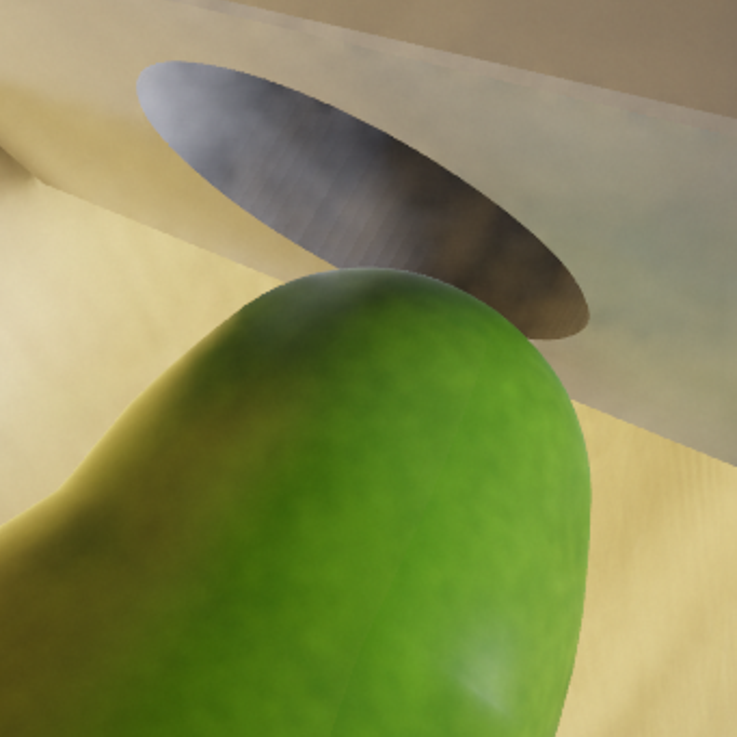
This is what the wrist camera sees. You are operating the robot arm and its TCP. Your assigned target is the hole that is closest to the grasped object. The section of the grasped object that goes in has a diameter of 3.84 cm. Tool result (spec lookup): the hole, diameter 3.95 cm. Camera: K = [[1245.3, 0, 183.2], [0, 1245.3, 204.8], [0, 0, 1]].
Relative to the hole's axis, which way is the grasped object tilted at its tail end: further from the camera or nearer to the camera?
nearer

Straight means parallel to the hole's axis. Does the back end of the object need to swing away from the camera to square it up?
Yes

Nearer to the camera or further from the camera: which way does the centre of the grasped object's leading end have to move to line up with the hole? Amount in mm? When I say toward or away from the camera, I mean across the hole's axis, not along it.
0.8 mm further

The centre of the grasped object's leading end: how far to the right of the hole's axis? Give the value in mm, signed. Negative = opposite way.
+11.0

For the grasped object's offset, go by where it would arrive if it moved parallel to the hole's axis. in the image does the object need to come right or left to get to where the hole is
left

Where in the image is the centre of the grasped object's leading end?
(458, 311)

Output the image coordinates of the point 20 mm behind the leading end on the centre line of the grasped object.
(333, 543)

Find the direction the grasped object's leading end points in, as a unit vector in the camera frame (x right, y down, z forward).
[0.51, -0.80, 0.31]

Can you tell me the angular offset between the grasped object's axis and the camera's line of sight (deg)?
70

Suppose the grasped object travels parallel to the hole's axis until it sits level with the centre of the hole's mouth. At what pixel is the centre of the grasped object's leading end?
(477, 275)

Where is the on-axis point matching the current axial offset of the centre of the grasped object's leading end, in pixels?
(330, 244)
